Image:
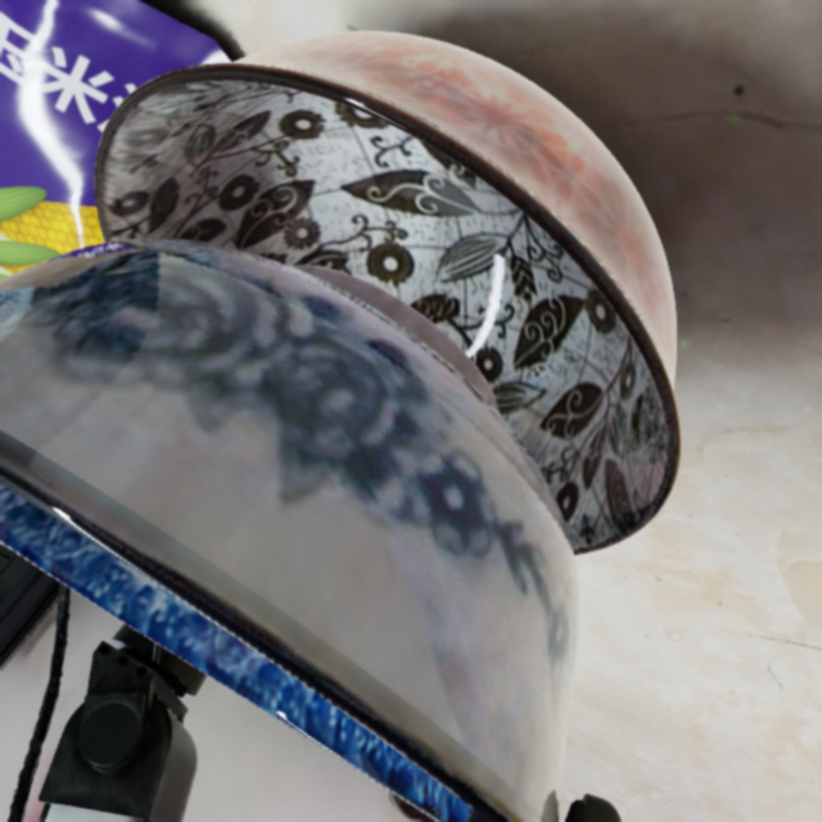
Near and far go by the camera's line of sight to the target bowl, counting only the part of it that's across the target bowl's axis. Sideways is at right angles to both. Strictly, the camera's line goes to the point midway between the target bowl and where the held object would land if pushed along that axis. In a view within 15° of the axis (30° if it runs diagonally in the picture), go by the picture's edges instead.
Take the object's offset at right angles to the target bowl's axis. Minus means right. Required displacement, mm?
2.1 mm
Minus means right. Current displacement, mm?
-2.1 mm
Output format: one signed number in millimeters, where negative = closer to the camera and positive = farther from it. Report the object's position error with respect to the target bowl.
-10.9
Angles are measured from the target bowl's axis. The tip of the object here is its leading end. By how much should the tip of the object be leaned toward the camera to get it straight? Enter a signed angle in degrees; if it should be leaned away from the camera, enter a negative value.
-6°
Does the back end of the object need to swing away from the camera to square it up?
No
